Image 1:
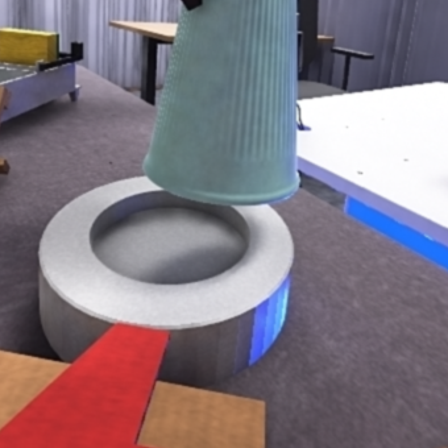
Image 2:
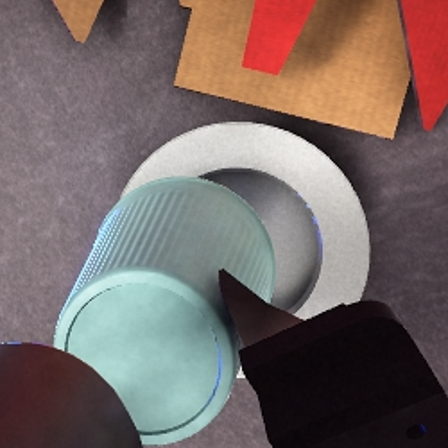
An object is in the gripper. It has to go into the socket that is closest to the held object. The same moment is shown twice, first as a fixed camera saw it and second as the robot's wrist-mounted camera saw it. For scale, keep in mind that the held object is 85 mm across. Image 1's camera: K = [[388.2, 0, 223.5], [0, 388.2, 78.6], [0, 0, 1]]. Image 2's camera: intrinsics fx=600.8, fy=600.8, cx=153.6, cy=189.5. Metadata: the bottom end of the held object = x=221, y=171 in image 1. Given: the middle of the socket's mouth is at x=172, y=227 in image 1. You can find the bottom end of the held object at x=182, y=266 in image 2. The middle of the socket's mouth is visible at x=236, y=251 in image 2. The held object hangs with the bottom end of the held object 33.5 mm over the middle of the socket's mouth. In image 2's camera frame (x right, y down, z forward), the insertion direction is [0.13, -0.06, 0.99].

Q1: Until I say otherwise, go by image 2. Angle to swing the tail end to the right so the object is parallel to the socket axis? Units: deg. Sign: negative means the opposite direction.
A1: 2
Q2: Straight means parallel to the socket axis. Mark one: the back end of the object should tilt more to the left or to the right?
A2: right
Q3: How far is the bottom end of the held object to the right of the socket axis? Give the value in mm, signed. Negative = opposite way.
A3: -24.9
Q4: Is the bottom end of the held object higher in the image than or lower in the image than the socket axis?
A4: Lower
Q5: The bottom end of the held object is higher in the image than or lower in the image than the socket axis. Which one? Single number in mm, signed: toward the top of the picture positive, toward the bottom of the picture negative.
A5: -2.0
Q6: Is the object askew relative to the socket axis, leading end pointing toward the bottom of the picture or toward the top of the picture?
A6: Up
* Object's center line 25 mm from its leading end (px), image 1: x=226, y=127
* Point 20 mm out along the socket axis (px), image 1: x=174, y=194
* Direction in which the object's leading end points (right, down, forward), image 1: [-0.11, 0.99, 0.12]
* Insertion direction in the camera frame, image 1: [-0.08, 0.98, 0.20]
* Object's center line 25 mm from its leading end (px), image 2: x=176, y=281
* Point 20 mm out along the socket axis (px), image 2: x=236, y=258
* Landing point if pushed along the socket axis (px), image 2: x=187, y=254
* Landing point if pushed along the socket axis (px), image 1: x=216, y=225
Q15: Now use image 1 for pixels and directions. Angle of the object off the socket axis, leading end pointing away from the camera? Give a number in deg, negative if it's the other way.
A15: -4
